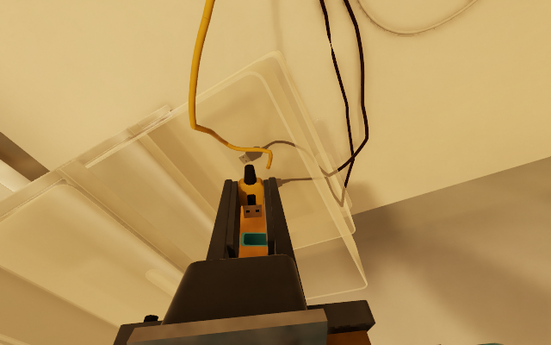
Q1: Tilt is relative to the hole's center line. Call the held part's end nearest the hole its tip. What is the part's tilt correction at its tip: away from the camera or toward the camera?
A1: The tip needs 2° toward the camera.
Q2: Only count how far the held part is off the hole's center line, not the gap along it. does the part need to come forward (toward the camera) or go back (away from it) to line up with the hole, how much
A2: forward, 6 mm
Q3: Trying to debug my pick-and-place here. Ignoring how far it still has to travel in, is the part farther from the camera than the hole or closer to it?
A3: Farther
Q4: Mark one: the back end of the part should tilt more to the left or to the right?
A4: right
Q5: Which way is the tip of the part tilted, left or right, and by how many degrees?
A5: Right, 6 degrees
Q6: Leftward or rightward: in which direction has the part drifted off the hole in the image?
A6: Leftward
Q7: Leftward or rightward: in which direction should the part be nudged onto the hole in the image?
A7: Rightward
